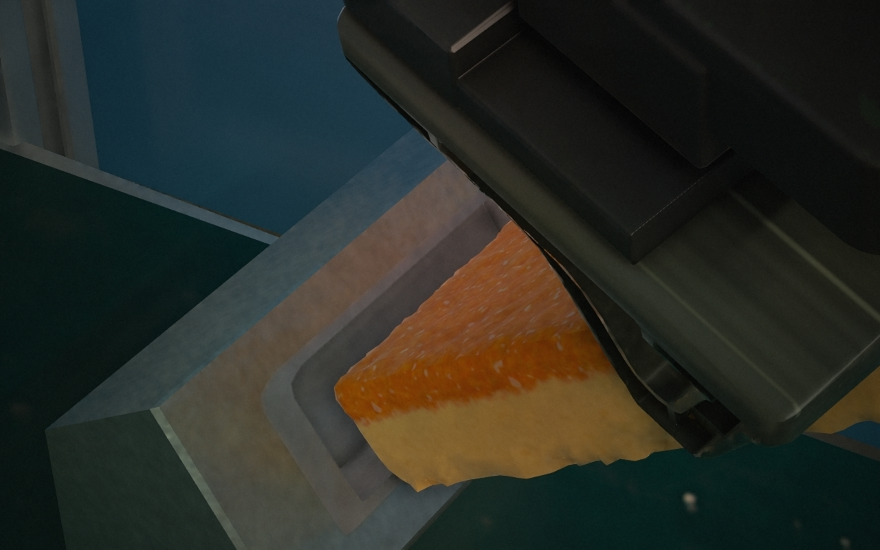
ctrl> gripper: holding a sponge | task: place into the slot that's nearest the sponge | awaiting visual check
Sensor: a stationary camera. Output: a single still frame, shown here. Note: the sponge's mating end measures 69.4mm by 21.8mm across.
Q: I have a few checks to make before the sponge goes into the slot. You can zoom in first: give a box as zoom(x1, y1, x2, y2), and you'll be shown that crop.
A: zoom(240, 30, 760, 550)
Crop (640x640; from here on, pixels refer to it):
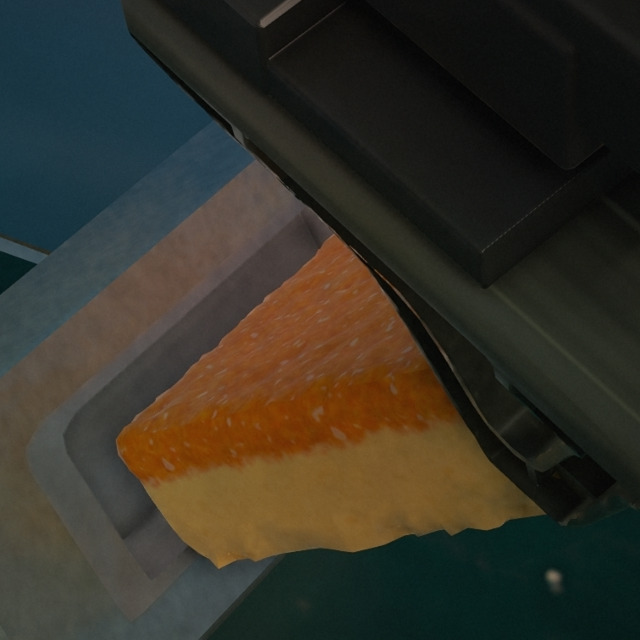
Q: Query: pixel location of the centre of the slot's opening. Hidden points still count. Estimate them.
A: [260, 358]
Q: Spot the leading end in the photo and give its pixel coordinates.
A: [313, 353]
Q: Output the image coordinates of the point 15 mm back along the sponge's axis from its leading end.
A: [382, 335]
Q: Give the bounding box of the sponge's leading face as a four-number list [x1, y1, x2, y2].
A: [111, 166, 483, 541]
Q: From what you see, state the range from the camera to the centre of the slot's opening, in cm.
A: 32.5 cm
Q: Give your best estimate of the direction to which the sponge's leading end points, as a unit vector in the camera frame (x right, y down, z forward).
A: [-0.57, 0.17, 0.81]
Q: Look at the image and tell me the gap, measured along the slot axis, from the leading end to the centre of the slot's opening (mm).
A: 5.9 mm
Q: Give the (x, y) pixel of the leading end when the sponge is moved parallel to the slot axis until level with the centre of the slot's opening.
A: [282, 359]
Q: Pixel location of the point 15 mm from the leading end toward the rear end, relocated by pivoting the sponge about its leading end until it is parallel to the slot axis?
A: [394, 335]
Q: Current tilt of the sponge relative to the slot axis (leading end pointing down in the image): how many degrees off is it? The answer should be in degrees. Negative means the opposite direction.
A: 1.4
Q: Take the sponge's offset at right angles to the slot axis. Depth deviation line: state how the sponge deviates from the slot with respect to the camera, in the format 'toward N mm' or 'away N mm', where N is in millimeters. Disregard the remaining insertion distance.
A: away 4.0 mm
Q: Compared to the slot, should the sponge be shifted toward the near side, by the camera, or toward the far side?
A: Toward the near side, 4.0 mm.
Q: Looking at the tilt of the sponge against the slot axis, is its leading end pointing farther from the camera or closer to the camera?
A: Farther
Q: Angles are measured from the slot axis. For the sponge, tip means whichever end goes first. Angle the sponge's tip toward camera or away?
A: toward
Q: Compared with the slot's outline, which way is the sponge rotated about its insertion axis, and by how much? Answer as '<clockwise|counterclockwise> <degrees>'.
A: counterclockwise 1.8
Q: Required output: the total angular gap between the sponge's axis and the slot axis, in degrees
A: 8.1°
